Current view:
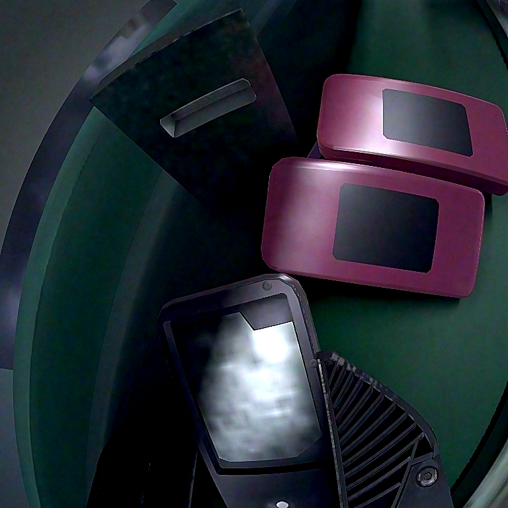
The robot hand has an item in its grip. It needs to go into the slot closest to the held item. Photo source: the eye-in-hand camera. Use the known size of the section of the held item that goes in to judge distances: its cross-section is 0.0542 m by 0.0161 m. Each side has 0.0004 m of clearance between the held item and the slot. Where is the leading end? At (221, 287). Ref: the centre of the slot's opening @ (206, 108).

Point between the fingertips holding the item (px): (251, 375)
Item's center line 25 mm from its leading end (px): (240, 355)
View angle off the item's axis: 87°
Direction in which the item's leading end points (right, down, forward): [-0.26, -0.96, 0.14]
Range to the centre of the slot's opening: 15.1 cm
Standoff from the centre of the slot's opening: 99.2 mm
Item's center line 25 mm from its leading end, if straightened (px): (230, 359)
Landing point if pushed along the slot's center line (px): (207, 114)
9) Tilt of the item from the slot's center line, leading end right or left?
Left
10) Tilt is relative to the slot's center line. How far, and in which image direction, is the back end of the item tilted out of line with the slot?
8° to the right
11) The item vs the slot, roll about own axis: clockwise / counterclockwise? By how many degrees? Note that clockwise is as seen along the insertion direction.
5° clockwise
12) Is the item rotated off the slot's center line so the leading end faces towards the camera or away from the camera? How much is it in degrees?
15° towards
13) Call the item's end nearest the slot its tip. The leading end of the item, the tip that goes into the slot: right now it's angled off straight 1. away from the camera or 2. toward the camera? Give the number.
2
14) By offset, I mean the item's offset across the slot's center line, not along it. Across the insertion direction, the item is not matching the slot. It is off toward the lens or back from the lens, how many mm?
Back from the lens, 4.3 mm.
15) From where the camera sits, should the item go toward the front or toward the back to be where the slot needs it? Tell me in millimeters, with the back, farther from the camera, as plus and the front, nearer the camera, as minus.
-4.3 mm
